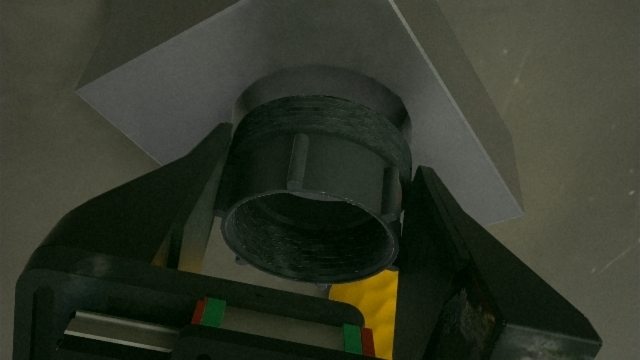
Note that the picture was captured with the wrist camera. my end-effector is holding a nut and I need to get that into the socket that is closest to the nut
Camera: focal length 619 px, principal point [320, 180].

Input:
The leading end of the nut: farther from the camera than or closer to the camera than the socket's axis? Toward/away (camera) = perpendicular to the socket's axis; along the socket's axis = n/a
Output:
Closer

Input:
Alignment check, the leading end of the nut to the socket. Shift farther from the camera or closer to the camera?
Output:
Farther

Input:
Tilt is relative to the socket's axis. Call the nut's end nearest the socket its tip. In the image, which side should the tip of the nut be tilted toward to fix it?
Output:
Left

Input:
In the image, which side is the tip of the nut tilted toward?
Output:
Right

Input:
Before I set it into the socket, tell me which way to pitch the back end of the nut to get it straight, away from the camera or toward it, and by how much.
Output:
Toward the camera by 3°

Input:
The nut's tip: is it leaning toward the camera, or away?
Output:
toward

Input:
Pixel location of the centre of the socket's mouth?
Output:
[321, 135]

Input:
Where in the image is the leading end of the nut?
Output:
[321, 155]

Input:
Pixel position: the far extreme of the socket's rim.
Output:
[315, 192]

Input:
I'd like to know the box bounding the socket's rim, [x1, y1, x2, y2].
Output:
[231, 62, 412, 193]

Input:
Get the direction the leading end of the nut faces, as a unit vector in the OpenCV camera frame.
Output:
[0.12, -0.80, 0.59]

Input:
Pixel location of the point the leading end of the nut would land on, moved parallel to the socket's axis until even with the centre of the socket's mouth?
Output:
[324, 124]

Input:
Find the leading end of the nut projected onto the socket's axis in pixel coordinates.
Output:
[317, 166]
